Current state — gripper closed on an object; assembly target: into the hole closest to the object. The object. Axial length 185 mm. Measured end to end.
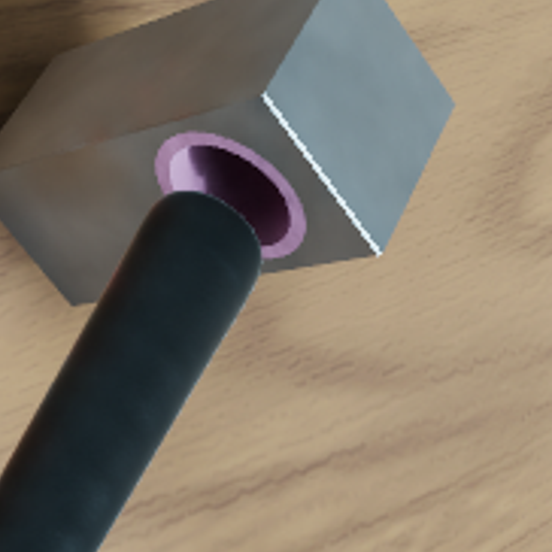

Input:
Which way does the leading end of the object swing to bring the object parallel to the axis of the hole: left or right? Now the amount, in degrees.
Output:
0 degrees
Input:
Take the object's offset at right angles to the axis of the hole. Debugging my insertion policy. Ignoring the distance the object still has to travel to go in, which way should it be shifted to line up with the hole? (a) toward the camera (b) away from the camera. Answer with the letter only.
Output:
b
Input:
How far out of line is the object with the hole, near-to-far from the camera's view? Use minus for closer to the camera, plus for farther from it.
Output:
-4 mm
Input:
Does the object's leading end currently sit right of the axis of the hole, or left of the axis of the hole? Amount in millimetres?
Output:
0 mm
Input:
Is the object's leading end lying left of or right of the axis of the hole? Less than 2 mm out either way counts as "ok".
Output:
ok
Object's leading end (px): x=214, y=225
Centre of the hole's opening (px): x=229, y=197
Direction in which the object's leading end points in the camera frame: [0.50, -0.67, 0.55]
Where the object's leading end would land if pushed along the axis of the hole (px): x=238, y=184
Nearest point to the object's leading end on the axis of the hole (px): x=205, y=237
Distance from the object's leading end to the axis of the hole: 4 mm
